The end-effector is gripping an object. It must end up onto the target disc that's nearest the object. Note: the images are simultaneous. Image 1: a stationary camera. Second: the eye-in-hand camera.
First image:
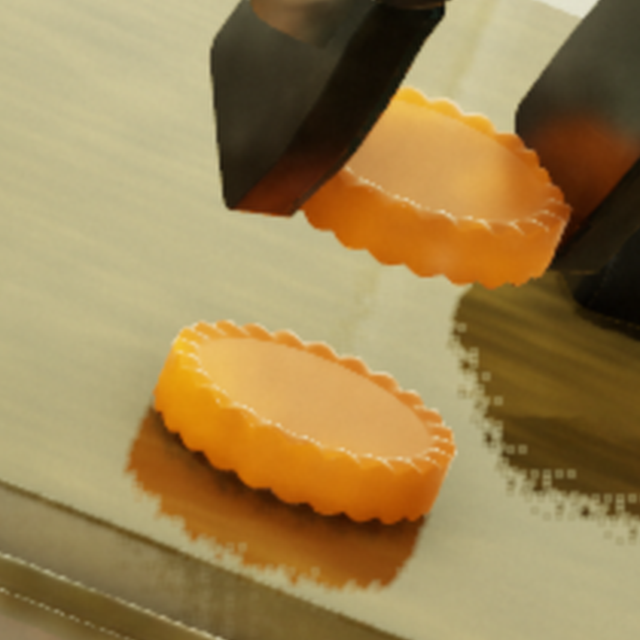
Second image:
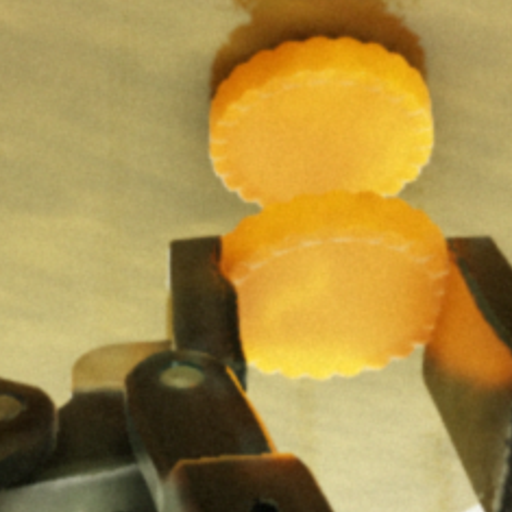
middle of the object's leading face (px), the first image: (405, 209)
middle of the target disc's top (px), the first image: (317, 391)
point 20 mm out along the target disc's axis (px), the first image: (387, 224)
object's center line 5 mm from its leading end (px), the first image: (422, 167)
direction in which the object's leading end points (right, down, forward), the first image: [-0.35, 0.84, 0.41]
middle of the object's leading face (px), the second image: (325, 270)
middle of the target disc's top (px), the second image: (320, 149)
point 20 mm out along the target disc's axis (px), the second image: (325, 261)
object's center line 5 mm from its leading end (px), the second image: (329, 299)
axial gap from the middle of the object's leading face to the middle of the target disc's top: 23 mm
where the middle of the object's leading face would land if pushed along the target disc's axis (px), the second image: (319, 141)
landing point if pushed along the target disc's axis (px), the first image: (325, 400)

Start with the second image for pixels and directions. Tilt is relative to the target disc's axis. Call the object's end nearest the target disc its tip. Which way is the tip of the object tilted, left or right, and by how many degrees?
Left, 4 degrees

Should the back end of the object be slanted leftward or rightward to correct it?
It should be slanted leftward.

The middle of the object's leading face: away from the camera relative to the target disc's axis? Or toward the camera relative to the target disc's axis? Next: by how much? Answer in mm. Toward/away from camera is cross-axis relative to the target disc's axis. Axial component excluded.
toward, 2 mm

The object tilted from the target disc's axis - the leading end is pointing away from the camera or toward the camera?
away

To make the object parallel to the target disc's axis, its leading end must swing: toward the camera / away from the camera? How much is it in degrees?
toward, 4°

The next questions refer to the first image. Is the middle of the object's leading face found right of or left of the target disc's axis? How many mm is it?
right, 1 mm

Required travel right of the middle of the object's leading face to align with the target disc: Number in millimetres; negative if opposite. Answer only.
-1
